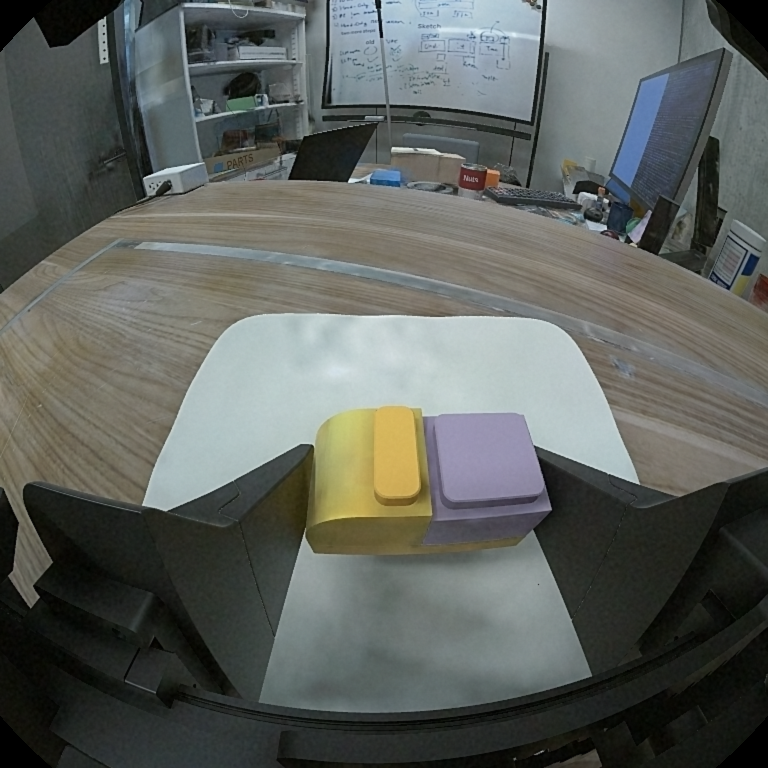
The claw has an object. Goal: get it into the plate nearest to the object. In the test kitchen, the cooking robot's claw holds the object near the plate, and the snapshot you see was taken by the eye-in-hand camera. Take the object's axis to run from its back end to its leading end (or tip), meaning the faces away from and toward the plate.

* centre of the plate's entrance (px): (401, 488)
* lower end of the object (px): (415, 508)
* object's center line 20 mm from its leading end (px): (421, 479)
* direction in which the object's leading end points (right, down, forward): [-0.02, 0.69, 0.72]
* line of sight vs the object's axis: 24°
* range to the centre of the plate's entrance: 13.2 cm
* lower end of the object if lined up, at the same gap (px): (403, 474)
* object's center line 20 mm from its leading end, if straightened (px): (421, 480)
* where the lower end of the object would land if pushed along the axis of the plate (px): (412, 520)

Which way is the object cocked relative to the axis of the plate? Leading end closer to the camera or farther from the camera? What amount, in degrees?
1° closer

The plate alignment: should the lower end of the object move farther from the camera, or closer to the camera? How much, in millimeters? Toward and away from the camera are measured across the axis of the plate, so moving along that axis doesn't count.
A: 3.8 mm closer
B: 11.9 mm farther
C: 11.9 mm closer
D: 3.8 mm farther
B

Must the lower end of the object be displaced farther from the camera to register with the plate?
yes

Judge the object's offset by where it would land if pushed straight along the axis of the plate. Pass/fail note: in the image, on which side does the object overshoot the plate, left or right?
Right
